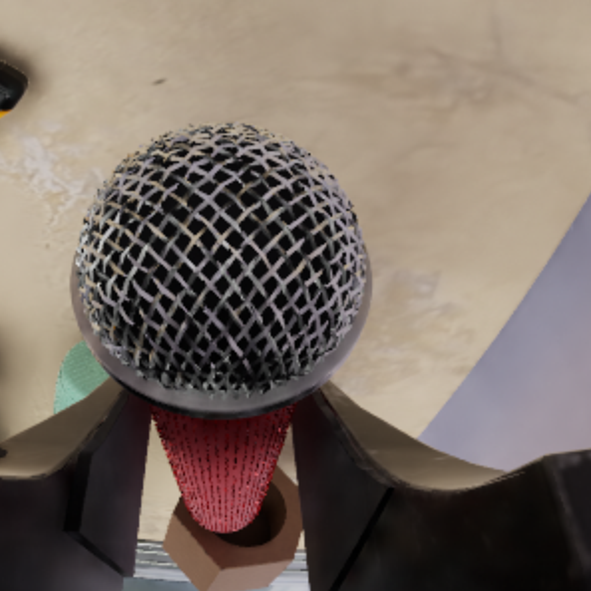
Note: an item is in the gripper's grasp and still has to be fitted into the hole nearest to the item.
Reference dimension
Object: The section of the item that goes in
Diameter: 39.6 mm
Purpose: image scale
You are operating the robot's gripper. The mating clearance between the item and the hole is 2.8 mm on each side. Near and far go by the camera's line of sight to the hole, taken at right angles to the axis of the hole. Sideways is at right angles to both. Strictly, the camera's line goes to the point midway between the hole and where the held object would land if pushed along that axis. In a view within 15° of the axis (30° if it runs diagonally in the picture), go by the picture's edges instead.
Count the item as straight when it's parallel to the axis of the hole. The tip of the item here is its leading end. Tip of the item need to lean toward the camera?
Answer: Yes
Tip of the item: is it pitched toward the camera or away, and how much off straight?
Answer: Away, 18°
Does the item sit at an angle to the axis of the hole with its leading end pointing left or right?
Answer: right
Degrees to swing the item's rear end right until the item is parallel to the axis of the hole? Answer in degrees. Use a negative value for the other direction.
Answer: +4
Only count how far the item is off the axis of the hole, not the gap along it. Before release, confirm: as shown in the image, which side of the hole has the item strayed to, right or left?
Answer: Left
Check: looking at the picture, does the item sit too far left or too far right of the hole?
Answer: Too far left
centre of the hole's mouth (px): (244, 507)
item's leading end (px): (223, 496)
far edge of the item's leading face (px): (239, 465)
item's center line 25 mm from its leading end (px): (223, 487)
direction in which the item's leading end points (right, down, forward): [-0.02, 0.57, 0.82]
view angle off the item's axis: 11°
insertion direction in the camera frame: [-0.21, 0.75, 0.63]
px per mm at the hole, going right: 1.9
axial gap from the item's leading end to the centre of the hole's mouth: 6 mm
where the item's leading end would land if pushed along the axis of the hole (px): (221, 501)
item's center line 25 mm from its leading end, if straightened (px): (234, 474)
